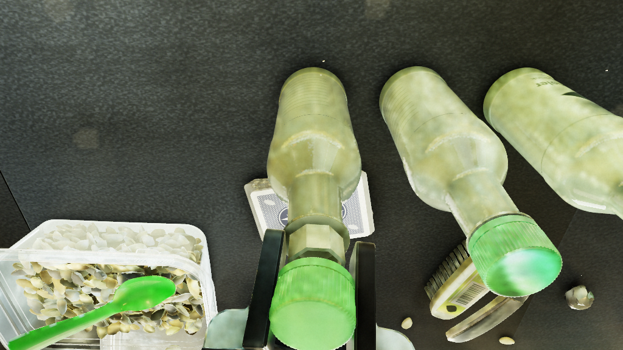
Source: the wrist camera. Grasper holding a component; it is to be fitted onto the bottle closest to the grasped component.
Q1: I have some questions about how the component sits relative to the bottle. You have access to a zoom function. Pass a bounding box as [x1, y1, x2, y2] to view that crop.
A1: [240, 200, 390, 350]
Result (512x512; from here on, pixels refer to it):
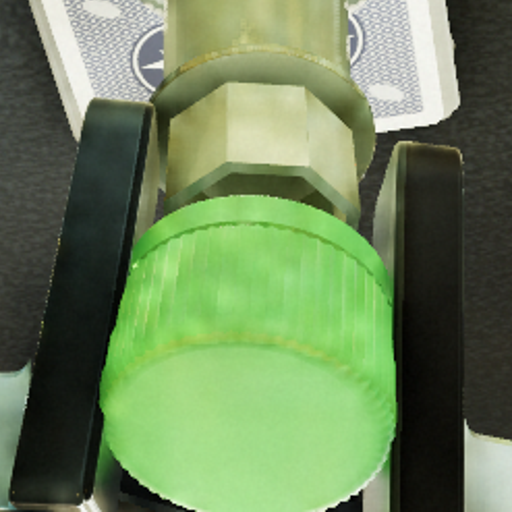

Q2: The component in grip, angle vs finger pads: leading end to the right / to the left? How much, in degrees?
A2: 0°

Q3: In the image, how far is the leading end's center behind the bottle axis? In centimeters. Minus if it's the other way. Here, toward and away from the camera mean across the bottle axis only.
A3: -0.01

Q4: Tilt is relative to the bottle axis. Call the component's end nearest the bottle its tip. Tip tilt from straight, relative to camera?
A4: 2° away from the camera.

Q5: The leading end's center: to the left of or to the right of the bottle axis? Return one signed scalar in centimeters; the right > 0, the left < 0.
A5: -0.02

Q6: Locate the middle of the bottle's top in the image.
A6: (258, 235)

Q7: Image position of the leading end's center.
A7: (257, 295)

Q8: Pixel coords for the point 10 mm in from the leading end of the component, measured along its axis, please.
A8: (249, 380)

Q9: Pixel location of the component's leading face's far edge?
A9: (258, 386)

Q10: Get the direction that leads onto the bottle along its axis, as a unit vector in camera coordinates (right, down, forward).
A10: [0.00, -0.54, 0.84]

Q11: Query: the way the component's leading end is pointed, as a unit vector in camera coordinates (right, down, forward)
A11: [0.08, -0.51, 0.86]

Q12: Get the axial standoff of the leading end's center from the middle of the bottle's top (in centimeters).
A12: 0.78 cm

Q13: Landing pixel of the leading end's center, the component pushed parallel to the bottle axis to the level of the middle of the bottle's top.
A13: (256, 234)

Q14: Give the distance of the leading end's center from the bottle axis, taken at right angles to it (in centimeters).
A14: 0.03 cm
